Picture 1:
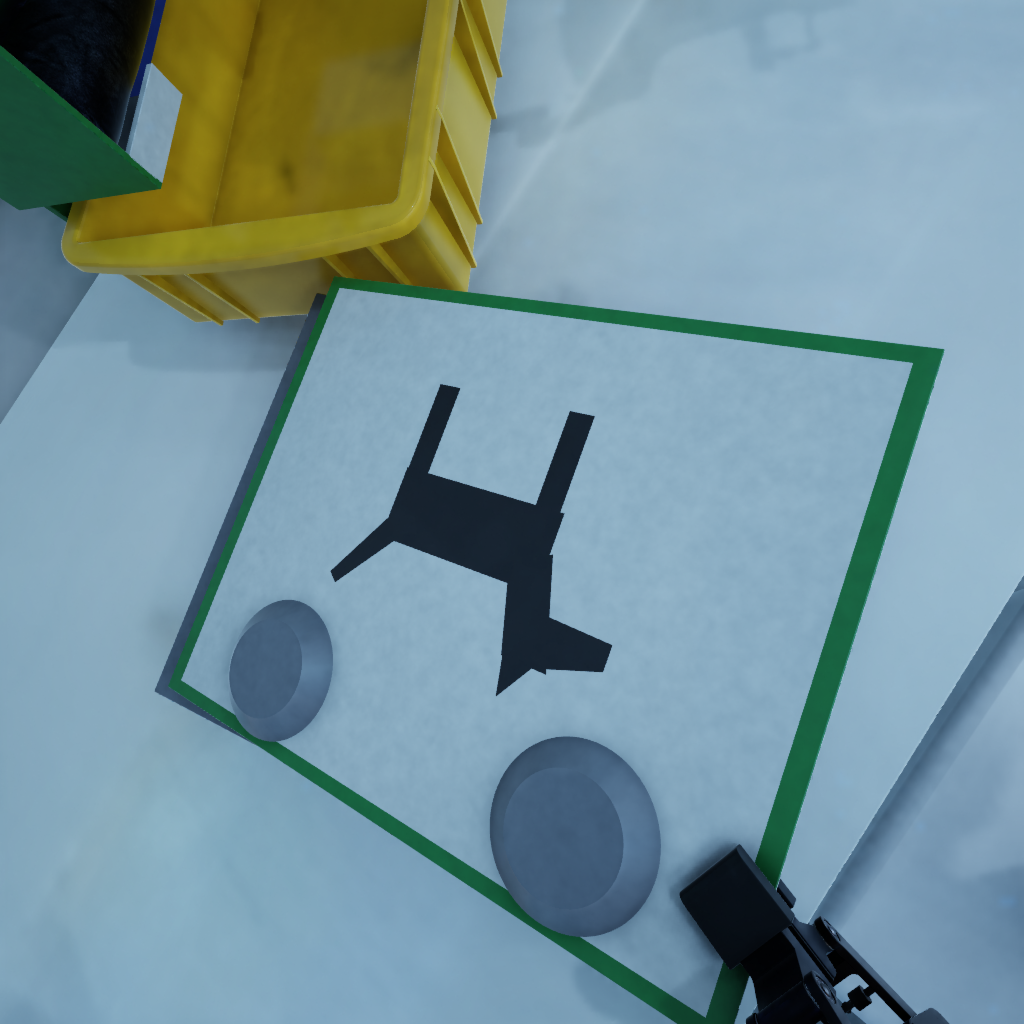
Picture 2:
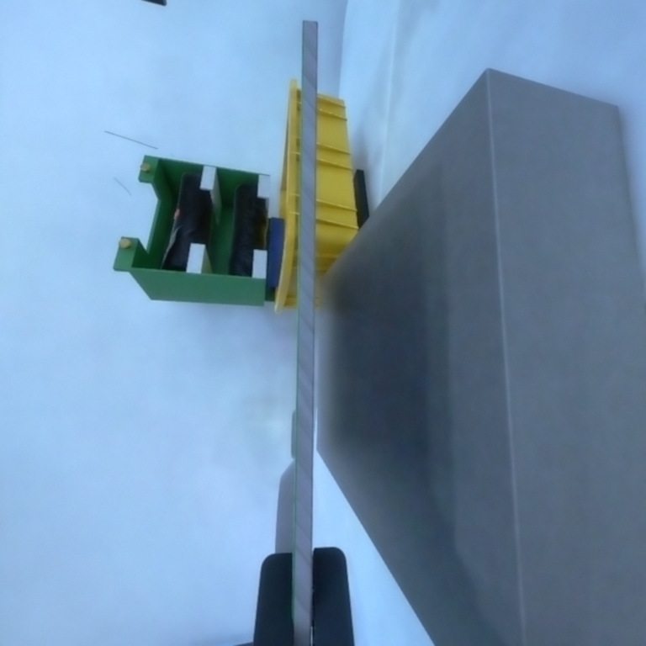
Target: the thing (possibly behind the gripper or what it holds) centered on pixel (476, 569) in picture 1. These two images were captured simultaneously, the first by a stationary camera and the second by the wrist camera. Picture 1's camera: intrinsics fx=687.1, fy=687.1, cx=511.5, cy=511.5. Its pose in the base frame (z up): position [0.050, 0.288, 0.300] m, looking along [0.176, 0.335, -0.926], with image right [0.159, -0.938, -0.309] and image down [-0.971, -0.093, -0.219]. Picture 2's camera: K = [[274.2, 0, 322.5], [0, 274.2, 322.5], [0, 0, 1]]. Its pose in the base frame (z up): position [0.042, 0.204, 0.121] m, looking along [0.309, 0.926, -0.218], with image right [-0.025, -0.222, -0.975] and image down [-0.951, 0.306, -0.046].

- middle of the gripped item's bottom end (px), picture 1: (478, 556)
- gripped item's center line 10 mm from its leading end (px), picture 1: (463, 550)
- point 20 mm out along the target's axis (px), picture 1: (456, 561)
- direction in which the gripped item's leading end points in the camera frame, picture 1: [0.44, 0.25, 0.86]
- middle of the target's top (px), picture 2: (354, 365)
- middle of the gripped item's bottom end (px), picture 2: (307, 358)
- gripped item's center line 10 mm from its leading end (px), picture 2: (291, 358)
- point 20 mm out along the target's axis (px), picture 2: (326, 364)
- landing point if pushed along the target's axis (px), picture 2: (361, 359)
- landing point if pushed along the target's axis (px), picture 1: (512, 571)
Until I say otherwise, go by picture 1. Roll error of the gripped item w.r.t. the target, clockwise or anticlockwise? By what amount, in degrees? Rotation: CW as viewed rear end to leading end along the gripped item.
0.8° clockwise
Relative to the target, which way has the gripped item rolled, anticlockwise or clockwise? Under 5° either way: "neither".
neither
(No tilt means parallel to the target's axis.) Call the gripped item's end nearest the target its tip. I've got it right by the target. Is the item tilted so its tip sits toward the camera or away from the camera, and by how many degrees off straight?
Tip toward the camera, 8.7°
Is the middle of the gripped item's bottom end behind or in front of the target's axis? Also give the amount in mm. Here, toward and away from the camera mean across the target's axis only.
13.8 mm in front
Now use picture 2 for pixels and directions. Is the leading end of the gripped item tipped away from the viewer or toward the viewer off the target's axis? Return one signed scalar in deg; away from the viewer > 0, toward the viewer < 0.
-8.8
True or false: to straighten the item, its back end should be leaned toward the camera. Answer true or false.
true
